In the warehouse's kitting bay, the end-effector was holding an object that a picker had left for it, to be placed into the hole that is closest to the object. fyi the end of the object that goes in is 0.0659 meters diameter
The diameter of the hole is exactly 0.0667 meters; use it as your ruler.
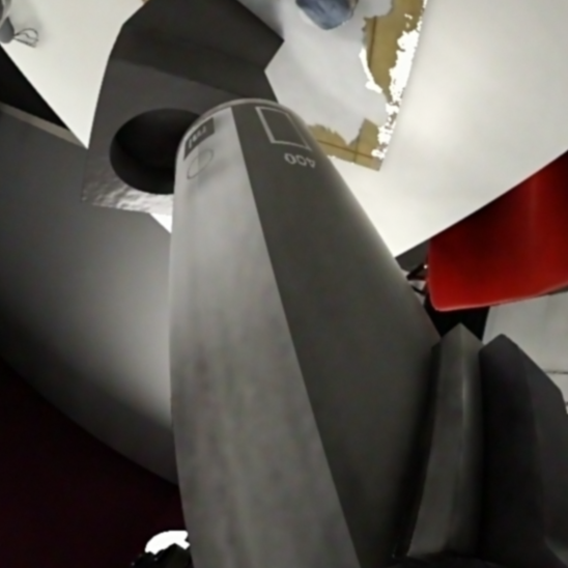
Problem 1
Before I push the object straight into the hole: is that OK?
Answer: No. Swing the object's back end 3° to the right and 15° away from the viewer, pivoting on its leading end. Shift the object 40 mm to the left and 20 mm away from the viewer. Then guide it straight in.
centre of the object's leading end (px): (247, 167)
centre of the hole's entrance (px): (166, 156)
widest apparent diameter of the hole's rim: 115 px
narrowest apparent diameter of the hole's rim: 86 px
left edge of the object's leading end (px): (176, 176)
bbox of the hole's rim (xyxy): [109, 108, 224, 194]
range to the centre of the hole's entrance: 18.5 cm
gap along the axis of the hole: 36 mm
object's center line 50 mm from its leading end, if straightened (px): (273, 265)
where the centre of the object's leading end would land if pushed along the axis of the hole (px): (235, 119)
